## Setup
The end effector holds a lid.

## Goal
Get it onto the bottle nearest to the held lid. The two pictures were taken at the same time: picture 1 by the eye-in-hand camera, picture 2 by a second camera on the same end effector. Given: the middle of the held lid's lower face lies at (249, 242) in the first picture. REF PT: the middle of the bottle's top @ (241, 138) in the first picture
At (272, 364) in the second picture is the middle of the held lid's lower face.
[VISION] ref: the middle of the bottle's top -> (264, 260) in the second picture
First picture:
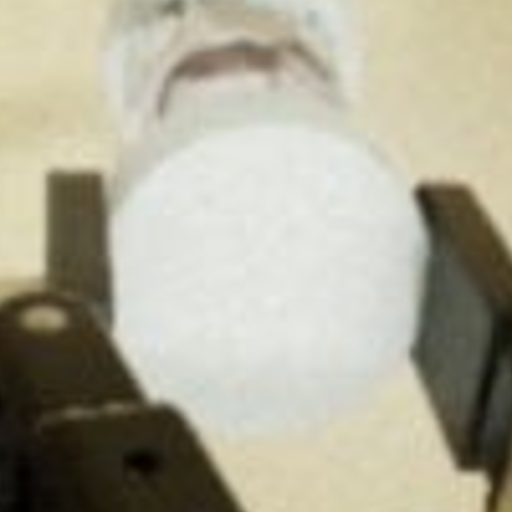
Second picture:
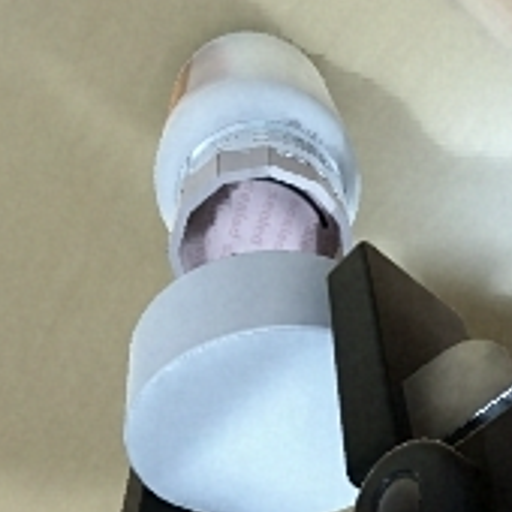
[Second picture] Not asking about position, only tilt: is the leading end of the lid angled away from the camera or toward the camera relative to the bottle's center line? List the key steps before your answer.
If it were straight, the lid would be seen about 36° from end-on
It's seen about 44° from end-on
Its back end leans 44 - 36 = 8° away from the camera, so its leading end points toward the camera
=> Toward
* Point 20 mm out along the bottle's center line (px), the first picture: (245, 189)
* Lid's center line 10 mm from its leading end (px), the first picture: (259, 270)
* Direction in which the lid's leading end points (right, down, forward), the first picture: [0.06, -0.22, 0.97]
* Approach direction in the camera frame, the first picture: [0.14, -0.32, 0.94]
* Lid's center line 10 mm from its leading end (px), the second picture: (278, 409)
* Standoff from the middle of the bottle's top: 37.1 mm
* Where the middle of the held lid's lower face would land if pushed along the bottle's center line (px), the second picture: (263, 259)
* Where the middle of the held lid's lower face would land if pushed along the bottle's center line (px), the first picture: (241, 139)
